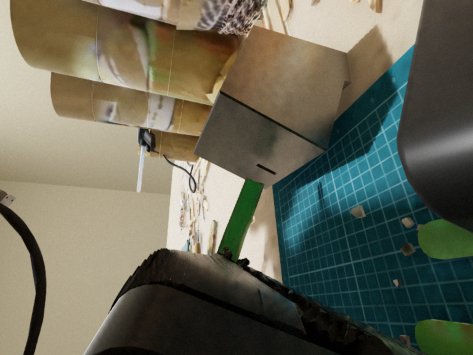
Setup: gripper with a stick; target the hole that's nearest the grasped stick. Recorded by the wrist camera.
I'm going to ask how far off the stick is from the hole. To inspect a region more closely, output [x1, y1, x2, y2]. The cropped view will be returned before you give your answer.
[190, 120, 320, 250]
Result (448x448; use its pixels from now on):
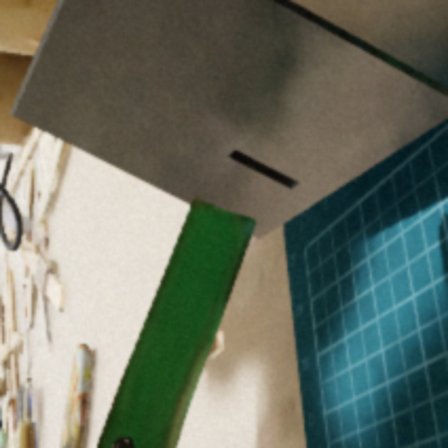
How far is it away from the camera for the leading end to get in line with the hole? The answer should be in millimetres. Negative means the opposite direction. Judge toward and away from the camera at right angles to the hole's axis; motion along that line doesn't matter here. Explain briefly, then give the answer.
Leading end at (225, 209), hole at (263, 169)
Gap along the axis ≈ 6.8 mm
Pushed straight in, it lands at (240, 168)
Its miss has a component of 7.1 px away from the camera
Scale that way ≈ 3.34 px/mm
Offset = 7.1 / 3.34 = 2.1 mm
Answer: -2.1
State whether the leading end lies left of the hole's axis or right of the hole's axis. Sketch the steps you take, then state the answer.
Leading end at (225, 209), hole at (263, 169)
Gap along the axis ≈ 6.8 mm
Pushed straight in, it lands at (240, 168)
Its miss has a component of 22.6 px left
Scale that way ≈ 7.09 px/mm
Offset = 22.6 / 7.09 = 3.2 mm
Answer: left
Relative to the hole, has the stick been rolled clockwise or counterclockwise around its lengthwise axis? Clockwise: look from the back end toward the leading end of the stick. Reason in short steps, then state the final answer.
Across its leading end, its midline runs from (193, 196) to (256, 221)
Matched to the hole, that would run from (195, 194) to (254, 223)
So it's rolled about 11° counterclockwise
Answer: counterclockwise
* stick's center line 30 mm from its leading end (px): (149, 412)
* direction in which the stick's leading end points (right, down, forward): [0.35, -0.85, 0.40]
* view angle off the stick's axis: 66 degrees
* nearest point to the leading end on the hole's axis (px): (249, 211)
